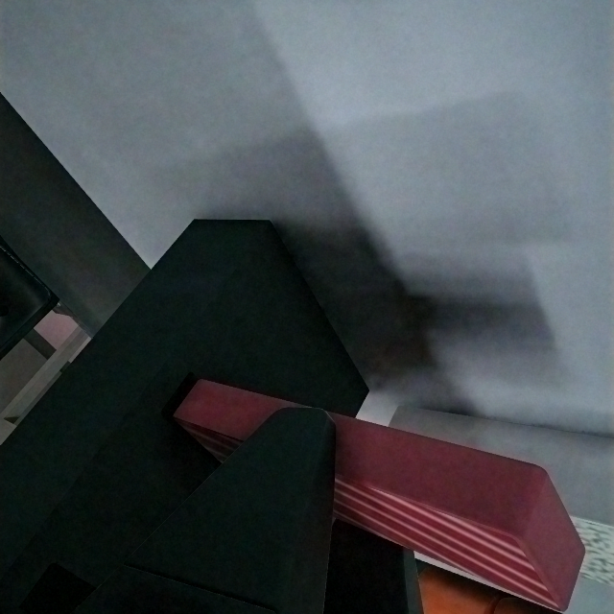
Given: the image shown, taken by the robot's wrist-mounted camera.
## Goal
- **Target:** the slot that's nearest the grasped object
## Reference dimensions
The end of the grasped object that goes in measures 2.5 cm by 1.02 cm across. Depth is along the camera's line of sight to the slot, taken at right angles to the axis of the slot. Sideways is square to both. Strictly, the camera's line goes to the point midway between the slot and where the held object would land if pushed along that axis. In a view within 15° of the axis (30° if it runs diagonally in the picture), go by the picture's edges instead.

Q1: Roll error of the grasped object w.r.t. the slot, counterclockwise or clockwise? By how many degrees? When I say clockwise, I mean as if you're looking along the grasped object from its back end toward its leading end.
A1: 0.9° counterclockwise
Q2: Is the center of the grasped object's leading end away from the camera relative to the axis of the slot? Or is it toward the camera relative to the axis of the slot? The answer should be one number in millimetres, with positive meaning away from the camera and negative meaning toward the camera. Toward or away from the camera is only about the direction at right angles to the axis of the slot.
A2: 0
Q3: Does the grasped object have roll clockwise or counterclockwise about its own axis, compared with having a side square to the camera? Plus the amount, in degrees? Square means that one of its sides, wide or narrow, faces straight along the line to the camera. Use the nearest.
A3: 19.2° clockwise
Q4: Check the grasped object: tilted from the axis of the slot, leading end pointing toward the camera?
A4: No
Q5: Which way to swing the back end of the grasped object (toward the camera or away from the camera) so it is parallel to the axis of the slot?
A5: Away
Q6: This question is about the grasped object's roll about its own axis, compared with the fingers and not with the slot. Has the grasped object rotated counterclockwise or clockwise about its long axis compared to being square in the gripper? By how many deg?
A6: 1.1° clockwise
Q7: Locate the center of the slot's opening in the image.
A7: [207, 425]
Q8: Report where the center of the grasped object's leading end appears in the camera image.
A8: [217, 428]
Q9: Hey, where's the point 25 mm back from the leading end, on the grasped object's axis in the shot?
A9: [296, 455]
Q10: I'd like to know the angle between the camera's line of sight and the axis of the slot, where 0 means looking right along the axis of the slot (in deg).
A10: 45.1
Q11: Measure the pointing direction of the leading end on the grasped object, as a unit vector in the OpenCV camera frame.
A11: [-0.72, -0.07, 0.69]
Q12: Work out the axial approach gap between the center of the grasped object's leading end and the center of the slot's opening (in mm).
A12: 3
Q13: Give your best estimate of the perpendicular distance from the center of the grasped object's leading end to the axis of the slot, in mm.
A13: 0
